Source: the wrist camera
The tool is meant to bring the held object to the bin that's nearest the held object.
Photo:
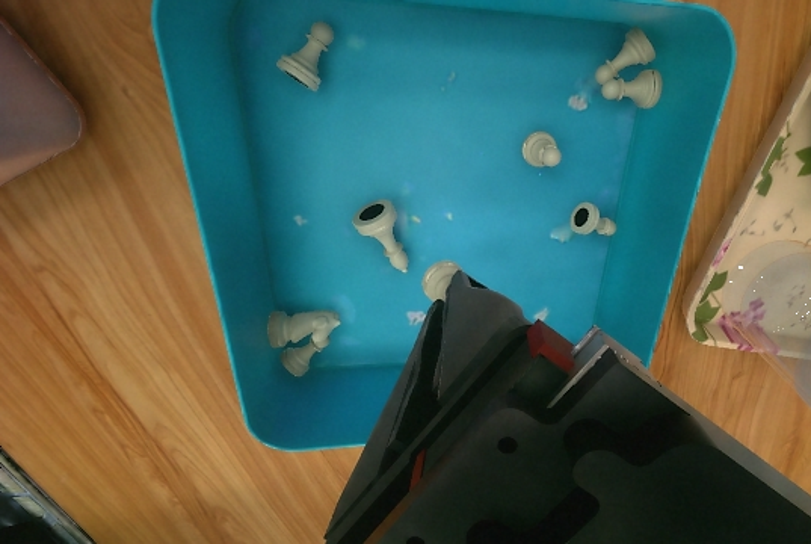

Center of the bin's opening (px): [468, 264]
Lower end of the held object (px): [442, 279]
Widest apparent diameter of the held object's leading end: 44 px
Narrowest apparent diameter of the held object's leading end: 35 px
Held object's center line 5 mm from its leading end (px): [447, 286]
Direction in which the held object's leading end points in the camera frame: [-0.46, -0.46, 0.76]
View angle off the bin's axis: 26°
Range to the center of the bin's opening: 16.2 cm
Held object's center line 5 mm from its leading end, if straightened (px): [443, 285]
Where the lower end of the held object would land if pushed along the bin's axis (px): [441, 274]

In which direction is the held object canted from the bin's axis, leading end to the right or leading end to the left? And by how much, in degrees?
Left, 16°

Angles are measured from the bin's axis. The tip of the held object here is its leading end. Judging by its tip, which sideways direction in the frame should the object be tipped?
Right

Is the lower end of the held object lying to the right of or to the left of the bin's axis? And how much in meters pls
Left, 0.0110 m

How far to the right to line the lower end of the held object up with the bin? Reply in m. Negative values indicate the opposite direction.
0.0110

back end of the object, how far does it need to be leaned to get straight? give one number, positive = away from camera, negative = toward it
-8°

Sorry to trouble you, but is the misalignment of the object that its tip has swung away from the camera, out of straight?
No

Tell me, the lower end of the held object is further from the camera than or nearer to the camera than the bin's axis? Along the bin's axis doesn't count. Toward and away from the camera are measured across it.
Further
